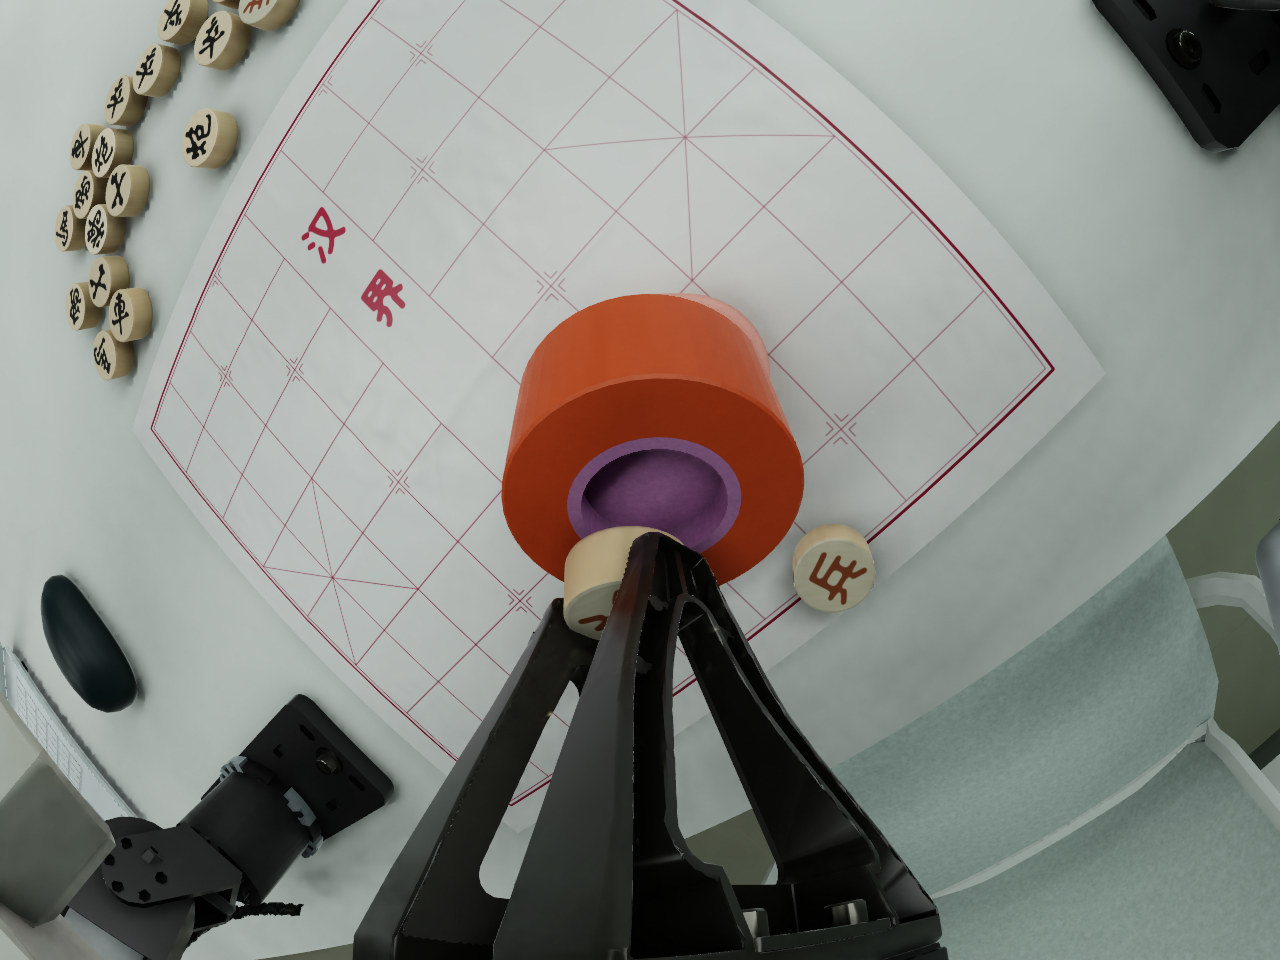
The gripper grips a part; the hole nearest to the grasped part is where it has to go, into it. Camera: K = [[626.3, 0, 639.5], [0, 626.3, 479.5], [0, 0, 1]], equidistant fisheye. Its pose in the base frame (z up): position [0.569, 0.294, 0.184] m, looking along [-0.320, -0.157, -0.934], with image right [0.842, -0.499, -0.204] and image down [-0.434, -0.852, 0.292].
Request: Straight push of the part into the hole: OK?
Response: Not yet. Tilt the part's rear end 6° toward the viewer, pivoting on its leading end. Shift the part 6 mm to the right and 11 mm toward the viewer. Then push it straight in.
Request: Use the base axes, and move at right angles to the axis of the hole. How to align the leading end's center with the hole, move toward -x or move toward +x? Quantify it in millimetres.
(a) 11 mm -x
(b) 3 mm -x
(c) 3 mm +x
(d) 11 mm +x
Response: d
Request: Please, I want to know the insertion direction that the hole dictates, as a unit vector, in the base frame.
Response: [0.00, 0.46, -0.89]
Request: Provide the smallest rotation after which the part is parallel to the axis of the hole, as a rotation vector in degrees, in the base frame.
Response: [-5, 3, 2]
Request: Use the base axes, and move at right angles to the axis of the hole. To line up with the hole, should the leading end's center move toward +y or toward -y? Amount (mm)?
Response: 6 mm +y
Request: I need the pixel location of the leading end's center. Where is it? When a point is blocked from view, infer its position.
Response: (628, 563)
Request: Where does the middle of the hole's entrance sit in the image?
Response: (654, 507)
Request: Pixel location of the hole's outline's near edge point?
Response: (652, 449)
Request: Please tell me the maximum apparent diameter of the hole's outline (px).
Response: 147
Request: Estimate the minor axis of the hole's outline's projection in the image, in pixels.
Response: 107
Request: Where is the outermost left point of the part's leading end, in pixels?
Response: (565, 566)
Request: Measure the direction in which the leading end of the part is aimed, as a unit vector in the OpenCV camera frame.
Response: [-0.05, -0.73, 0.68]
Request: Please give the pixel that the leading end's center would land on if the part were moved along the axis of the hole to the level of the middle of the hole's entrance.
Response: (627, 551)
